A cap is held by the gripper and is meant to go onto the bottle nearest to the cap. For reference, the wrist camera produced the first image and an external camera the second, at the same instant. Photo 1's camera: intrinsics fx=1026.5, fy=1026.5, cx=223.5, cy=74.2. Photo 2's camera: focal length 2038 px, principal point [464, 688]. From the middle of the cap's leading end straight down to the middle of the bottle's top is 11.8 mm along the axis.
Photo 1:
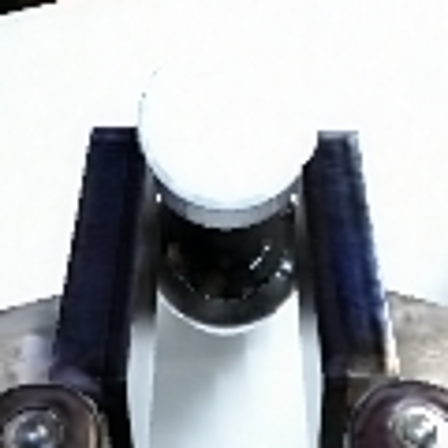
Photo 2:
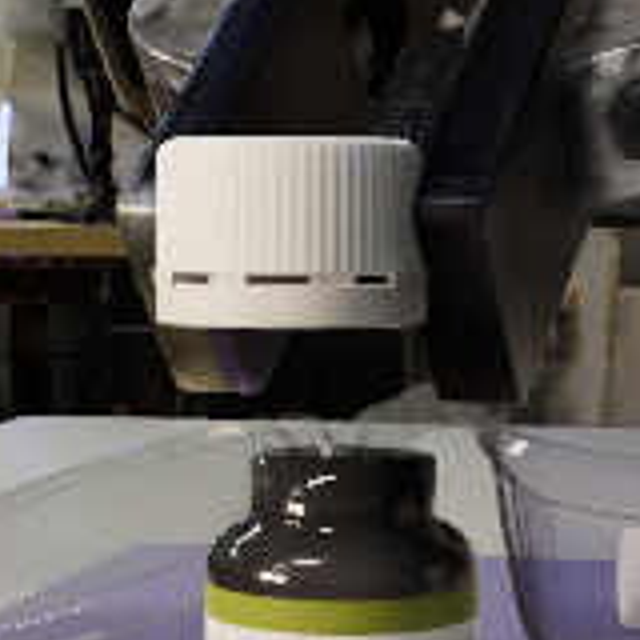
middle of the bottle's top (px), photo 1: [225, 238]
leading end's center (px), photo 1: [225, 144]
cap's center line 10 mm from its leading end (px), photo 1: [226, 128]
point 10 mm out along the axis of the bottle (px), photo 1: [225, 230]
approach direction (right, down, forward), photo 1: [0.00, 0.26, 0.97]
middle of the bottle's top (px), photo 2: [343, 455]
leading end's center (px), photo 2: [292, 321]
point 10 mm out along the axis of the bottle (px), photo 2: [343, 338]
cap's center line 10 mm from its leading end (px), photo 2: [290, 193]
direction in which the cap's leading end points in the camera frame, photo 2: [0.00, 0.97, 0.22]
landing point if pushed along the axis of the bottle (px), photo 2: [293, 469]
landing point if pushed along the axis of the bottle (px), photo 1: [225, 160]

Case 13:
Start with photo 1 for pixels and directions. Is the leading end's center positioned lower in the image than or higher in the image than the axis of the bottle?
higher

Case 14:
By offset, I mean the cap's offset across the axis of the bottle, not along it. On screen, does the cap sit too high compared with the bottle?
Yes

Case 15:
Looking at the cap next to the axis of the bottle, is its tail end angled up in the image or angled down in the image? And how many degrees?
0°

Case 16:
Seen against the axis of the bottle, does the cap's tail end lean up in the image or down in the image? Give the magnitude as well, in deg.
0°

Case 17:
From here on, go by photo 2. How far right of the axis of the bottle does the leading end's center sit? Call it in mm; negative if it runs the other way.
-4.2

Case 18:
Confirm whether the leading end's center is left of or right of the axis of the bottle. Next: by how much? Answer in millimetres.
4.2 mm left
